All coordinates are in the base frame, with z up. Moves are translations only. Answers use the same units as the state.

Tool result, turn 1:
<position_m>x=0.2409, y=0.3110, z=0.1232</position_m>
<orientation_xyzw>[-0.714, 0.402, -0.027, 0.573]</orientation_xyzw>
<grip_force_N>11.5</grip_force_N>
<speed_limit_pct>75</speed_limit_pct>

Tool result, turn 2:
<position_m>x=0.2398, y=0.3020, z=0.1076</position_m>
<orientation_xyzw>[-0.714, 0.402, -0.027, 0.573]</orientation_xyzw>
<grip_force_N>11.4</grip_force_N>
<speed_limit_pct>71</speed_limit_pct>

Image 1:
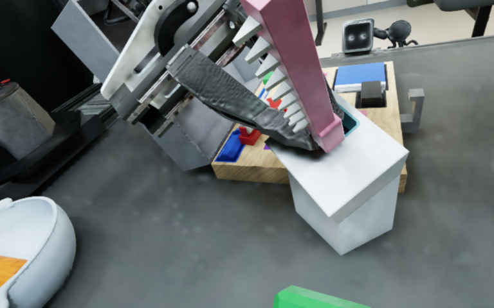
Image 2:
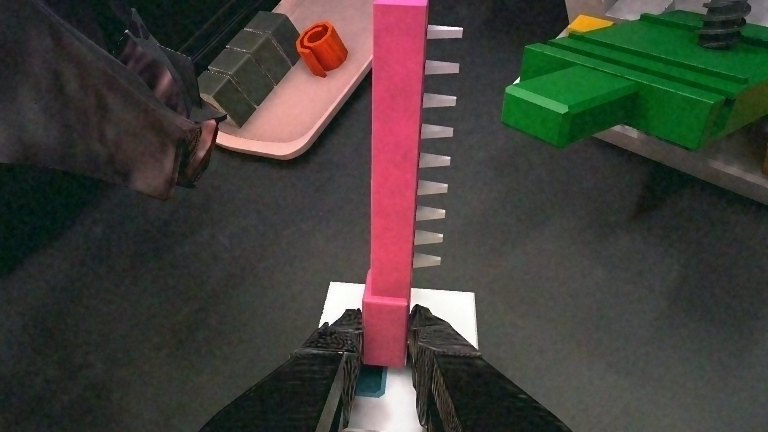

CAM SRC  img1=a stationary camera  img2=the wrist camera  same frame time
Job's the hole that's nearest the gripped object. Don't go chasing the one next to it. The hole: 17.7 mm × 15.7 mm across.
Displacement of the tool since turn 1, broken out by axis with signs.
x=-0.0011, y=-0.0090, z=-0.0156

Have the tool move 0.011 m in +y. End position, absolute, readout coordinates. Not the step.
x=0.2398, y=0.3130, z=0.1076
